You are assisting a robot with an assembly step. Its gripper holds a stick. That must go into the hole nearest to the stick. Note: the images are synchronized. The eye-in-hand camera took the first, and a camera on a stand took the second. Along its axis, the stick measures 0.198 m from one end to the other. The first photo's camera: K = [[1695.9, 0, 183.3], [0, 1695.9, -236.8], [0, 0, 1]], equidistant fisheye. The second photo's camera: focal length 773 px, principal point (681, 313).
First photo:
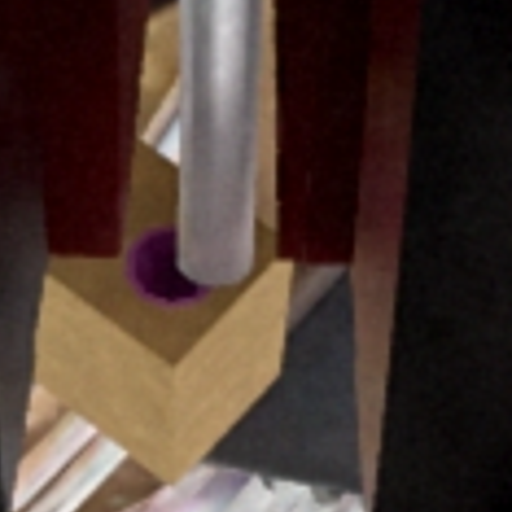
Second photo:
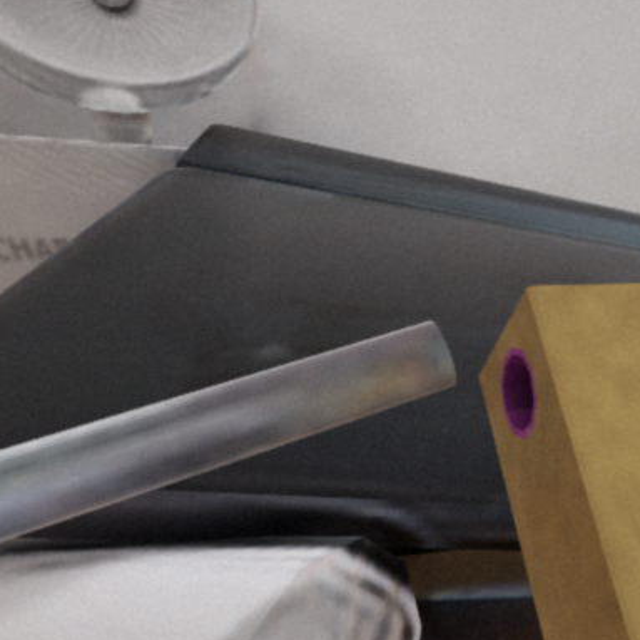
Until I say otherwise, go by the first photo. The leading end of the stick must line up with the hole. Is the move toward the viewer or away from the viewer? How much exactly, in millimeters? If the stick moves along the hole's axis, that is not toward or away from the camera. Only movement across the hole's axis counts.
away, 3.5 mm
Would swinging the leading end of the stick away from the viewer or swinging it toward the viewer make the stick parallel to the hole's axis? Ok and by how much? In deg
away, 15 degrees
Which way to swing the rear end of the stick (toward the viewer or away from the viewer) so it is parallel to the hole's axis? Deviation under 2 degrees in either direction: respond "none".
toward
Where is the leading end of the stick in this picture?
(215, 261)
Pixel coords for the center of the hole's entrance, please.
(173, 265)
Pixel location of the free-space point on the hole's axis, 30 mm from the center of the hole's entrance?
(173, 83)
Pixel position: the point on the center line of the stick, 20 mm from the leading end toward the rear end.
(219, 95)
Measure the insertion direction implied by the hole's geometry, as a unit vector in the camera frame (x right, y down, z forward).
[-0.01, 0.74, 0.67]
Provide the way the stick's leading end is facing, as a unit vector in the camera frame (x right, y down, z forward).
[-0.01, 0.89, 0.45]
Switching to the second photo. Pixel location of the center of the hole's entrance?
(517, 392)
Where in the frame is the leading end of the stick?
(444, 352)
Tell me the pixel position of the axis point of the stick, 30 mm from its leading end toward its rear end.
(96, 465)
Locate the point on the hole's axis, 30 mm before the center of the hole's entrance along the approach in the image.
(174, 428)
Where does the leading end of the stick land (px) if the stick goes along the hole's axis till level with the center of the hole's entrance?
(506, 348)
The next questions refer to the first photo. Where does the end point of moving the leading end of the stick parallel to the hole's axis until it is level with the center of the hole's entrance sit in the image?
(213, 296)
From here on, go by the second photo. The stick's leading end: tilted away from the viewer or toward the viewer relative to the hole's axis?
toward
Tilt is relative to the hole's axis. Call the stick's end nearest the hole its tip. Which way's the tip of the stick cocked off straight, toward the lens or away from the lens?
Toward
